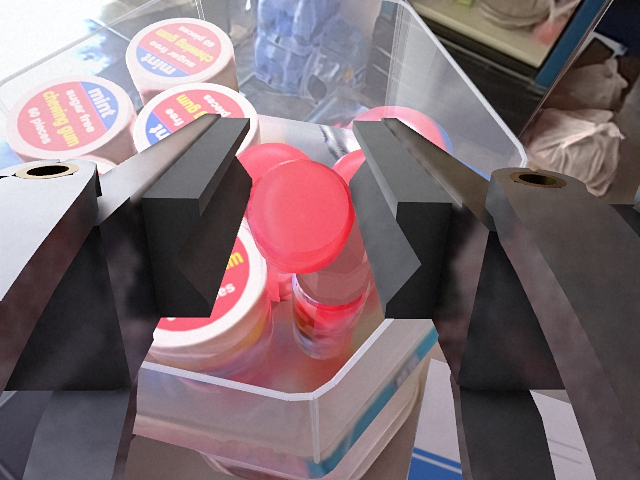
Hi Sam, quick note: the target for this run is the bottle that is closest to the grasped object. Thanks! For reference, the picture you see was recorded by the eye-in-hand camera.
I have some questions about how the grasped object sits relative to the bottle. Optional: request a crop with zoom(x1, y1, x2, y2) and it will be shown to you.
zoom(140, 90, 420, 370)
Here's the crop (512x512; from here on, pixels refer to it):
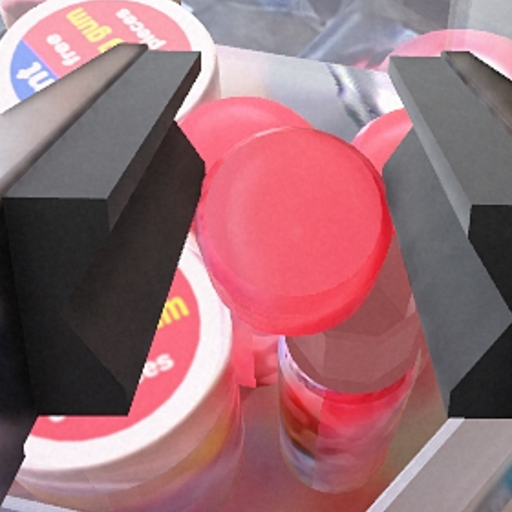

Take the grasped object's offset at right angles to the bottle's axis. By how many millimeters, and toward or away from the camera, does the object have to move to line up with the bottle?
1.0 mm toward the camera.

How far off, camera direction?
1.0 mm too far from the camera.

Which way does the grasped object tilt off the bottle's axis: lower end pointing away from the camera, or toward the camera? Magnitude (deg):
Away, 14°

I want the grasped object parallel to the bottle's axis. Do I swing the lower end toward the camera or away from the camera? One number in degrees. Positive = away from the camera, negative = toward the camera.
-14

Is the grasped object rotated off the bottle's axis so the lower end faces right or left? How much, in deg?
Left, 1°

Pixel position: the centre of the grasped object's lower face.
(293, 250)

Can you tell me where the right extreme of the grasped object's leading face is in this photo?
(380, 259)

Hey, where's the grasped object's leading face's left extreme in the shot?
(205, 241)

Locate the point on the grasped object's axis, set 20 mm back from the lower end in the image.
(294, 209)

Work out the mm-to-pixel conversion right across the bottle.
5.8

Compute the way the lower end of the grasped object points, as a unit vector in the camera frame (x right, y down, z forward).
[-0.05, 0.26, 0.96]

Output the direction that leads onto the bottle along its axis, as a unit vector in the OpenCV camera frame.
[-0.05, 0.49, 0.87]

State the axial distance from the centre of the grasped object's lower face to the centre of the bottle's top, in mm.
7.3 mm

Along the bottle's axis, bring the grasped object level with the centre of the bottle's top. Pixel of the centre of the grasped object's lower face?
(293, 272)
